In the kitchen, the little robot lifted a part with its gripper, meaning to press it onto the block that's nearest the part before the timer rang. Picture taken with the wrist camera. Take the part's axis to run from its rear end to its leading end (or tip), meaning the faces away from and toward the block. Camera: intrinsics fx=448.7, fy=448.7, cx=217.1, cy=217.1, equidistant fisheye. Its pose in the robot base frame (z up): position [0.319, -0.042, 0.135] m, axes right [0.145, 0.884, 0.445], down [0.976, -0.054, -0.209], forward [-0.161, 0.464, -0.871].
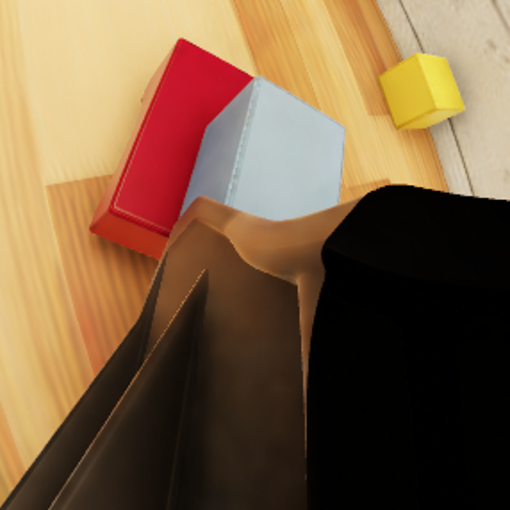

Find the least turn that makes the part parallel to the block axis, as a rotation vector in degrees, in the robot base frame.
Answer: [2, 5, 0]

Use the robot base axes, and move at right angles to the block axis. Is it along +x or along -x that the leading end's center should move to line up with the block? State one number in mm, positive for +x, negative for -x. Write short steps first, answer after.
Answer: Move right ≈ -7.0 mm, along [0.16, 0.99, 0.00]
Move down in the image ≈ -30.2 mm, along [0.99, -0.16, 0.00]
x: -7.0 × 0.16 + -30.2 × 0.99 = -31.0 mm
Final answer: -31.0

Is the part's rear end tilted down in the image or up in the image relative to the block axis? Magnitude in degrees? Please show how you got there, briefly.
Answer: Leading end at (224, 240)
20 mm back along its center line: (267, 217)
If it were straight, that would be at (266, 225)
The difference has a component of 8.2 px up in the image
At about 4.43 px/mm, that's 8.2 / 4.43 = 1.9 mm
Its rear end leans asin(1.9 / 20) = 5° that way, so its leading end points down in the image
Final answer: 5 deg up

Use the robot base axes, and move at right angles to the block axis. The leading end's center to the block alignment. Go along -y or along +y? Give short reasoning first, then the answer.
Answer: Move right ≈ -7.0 mm, along [0.16, 0.99, 0.00]
Move down in the image ≈ -30.2 mm, along [0.99, -0.16, 0.00]
y: -7.0 × 0.99 + -30.2 × -0.16 = -2.1 mm
Final answer: -y

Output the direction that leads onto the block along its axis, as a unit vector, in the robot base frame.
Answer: [0.00, 0.00, -1.00]

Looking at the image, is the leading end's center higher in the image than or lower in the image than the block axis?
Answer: lower
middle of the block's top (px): (194, 134)
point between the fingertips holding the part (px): (244, 234)
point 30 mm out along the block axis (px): (248, 85)
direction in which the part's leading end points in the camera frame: [-0.47, 0.30, 0.83]
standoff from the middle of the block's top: 4.5 mm
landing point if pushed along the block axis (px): (216, 243)
